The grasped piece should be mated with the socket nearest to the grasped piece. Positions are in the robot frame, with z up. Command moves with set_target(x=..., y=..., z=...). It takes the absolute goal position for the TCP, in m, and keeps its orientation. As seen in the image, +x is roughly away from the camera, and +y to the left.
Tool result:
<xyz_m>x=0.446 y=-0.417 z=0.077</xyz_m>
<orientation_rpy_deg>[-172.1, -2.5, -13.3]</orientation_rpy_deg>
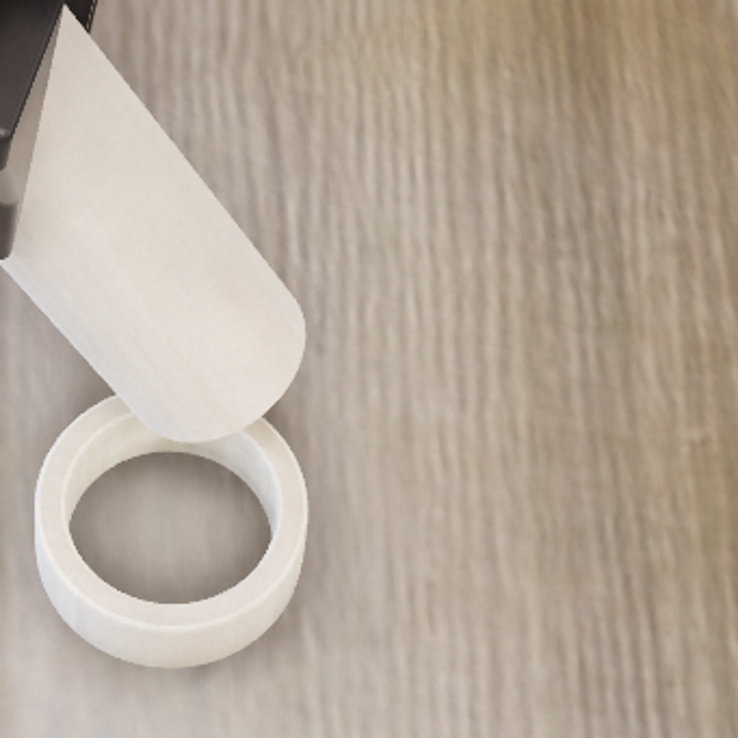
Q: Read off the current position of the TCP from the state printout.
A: x=0.446 y=-0.417 z=0.077

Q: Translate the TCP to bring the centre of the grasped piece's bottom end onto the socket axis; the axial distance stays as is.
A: set_target(x=0.427, y=-0.412, z=0.077)
